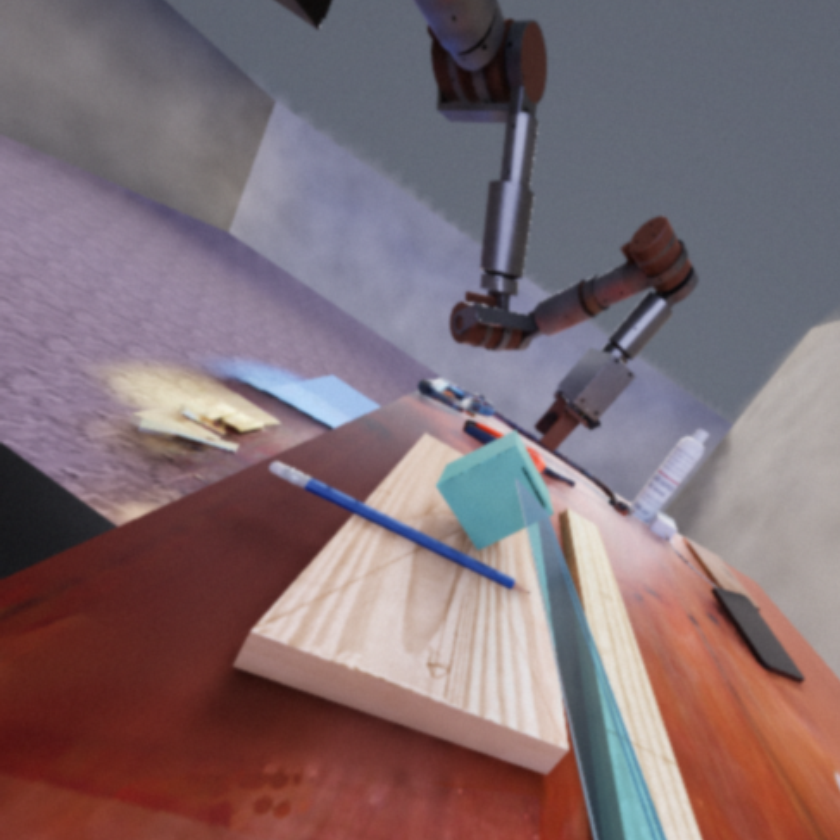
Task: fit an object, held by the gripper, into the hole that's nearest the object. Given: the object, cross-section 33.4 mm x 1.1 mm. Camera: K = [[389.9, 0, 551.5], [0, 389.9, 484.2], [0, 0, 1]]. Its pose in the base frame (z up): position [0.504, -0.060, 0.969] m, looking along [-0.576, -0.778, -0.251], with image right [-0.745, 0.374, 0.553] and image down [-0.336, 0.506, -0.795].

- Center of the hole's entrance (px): [533, 487]
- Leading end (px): [531, 496]
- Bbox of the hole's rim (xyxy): [521, 466, 546, 508]
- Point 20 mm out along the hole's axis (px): [535, 499]
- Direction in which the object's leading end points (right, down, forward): [-0.16, -0.34, 0.93]
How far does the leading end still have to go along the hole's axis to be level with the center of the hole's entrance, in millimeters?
Hard to tell at this size: about 11 to 39 mm. A closer look would help.
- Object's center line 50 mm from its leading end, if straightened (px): [535, 532]
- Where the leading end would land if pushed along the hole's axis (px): [530, 487]
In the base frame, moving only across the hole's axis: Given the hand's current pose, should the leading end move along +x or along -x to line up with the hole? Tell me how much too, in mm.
-x, 2 mm
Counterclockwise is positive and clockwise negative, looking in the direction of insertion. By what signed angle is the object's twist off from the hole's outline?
+11.9°
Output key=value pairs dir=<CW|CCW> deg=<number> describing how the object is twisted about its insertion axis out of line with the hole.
dir=CCW deg=11.9
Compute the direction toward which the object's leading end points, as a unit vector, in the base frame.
[-0.30, -0.95, -0.05]
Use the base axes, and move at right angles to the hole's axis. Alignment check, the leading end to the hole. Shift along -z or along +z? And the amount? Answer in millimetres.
+z, 1 mm
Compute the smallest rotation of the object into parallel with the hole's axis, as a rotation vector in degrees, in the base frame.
[-3, 1, -3]
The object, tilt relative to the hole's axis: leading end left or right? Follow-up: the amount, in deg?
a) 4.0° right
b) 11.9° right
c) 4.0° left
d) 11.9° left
c
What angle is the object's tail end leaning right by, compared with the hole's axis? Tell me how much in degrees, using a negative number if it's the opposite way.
4.0
